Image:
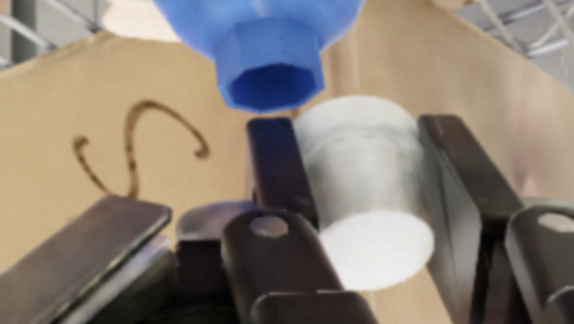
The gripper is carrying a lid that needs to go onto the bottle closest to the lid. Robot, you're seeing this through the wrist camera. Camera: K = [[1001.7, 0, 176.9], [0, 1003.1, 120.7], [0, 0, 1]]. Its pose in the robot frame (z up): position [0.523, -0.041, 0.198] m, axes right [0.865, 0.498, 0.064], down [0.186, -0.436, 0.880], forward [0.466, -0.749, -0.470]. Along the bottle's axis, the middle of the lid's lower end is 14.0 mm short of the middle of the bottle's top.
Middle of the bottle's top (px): (272, 87)
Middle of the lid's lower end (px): (346, 147)
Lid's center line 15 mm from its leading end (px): (362, 214)
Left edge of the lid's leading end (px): (275, 159)
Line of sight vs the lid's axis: 47°
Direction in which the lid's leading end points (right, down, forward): [-0.05, -0.70, 0.72]
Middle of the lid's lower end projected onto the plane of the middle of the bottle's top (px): (335, 76)
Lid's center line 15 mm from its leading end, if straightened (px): (359, 229)
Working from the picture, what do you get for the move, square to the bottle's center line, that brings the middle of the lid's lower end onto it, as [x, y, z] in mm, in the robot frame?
[-8.2, -7.8, 0.0]
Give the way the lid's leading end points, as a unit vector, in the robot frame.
[0.16, -0.26, -0.95]
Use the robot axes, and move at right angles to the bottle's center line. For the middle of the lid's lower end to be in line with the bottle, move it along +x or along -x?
-x
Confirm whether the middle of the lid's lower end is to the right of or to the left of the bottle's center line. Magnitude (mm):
11 mm right
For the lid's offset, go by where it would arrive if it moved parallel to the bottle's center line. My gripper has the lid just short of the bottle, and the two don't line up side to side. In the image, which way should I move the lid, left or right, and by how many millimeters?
Left, 11 mm
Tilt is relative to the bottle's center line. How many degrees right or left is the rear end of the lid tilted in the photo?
2° right.
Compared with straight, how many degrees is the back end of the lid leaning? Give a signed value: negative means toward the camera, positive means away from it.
-18°
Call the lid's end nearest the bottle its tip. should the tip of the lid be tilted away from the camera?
no
